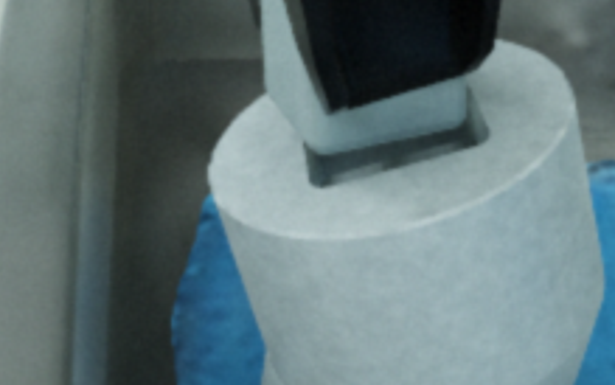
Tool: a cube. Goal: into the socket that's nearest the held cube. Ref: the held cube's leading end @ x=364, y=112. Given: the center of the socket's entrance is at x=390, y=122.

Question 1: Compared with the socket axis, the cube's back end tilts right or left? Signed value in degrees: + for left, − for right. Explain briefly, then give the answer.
Leading end at x=364, y=112
10 mm back along its center line: x=362, y=52
If it were straight, that would be at x=348, y=56
The difference has a component of 14.2 px right
At about 6.69 px/mm, that's 14.2 / 6.69 = 2.1 mm
Its back end leans asin(2.1 / 10) = 12° that way, so its leading end points left
=> -12
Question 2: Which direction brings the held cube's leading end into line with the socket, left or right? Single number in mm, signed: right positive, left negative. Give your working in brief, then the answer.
Leading end at x=364, y=112, socket at x=390, y=122
Gap along the axis ≈ 2.6 mm
Pushed straight in, it lands at x=367, y=127
Its miss has a component of 23.0 px left
Scale that way ≈ 6.49 px/mm
Offset = 23.0 / 6.49 = 3.5 mm
=> 3.5
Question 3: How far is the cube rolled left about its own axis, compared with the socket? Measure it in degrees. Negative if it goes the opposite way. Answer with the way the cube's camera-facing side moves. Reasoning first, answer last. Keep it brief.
Across its leading end, its midline runs from x=287, y=127 to x=435, y=98
Matched to the socket, that would run from x=283, y=118 to x=441, y=106
So it's rolled about 15° right
=> -15
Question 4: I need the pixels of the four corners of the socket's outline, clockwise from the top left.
x=297, y=105, x=458, y=62, x=494, y=141, x=310, y=192
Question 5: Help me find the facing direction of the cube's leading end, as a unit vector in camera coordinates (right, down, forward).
[-0.03, 0.92, 0.38]
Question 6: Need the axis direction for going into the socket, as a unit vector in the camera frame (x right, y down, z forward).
[0.17, 0.88, 0.45]
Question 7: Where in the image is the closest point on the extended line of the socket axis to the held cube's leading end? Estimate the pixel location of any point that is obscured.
x=386, y=107
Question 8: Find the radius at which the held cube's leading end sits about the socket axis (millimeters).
3.6 mm
